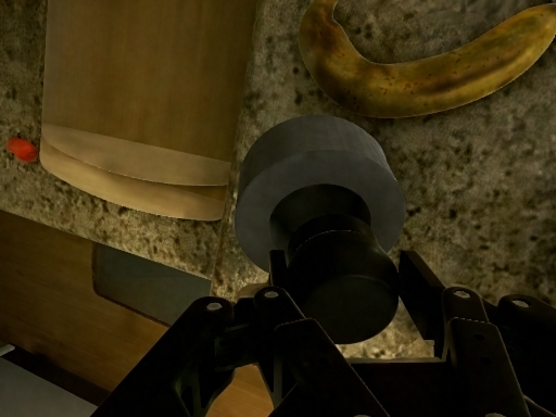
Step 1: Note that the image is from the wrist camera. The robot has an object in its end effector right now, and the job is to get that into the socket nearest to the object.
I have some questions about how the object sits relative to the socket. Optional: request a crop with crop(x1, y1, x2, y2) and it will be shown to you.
crop(210, 120, 460, 370)
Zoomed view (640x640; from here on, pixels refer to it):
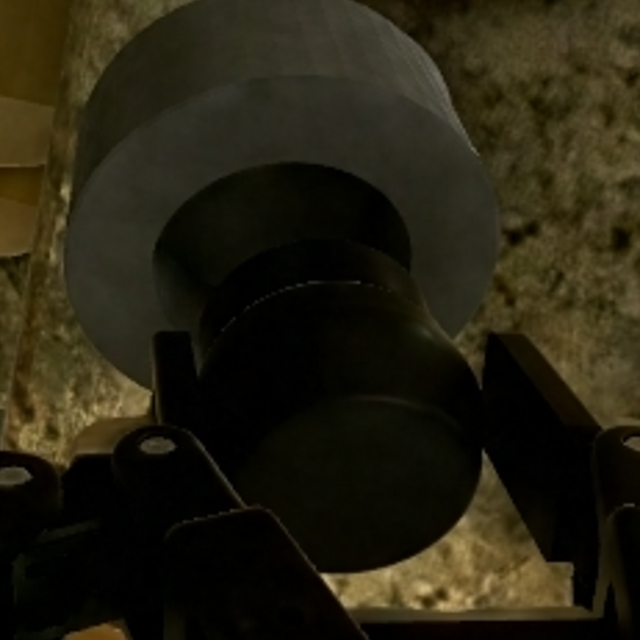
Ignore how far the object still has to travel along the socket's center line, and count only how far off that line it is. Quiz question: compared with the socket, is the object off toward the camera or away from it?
Away from it
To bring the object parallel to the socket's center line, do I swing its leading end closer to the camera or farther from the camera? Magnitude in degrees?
Closer, 6°
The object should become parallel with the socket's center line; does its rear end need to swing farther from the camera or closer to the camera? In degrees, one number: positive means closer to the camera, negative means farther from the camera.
-6
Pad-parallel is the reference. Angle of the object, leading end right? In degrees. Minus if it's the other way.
0
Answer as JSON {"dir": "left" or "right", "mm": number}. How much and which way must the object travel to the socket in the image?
{"dir": "left", "mm": 4.0}
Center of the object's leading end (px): [312, 336]
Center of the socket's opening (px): [280, 272]
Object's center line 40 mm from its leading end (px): [347, 481]
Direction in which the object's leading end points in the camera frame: [-0.02, -0.50, 0.86]
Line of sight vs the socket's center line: 40°
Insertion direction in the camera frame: [-0.02, -0.60, 0.80]
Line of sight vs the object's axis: 38°
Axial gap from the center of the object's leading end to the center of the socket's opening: 16.9 mm
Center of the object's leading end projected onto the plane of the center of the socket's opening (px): [301, 283]
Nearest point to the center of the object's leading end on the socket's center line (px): [290, 325]
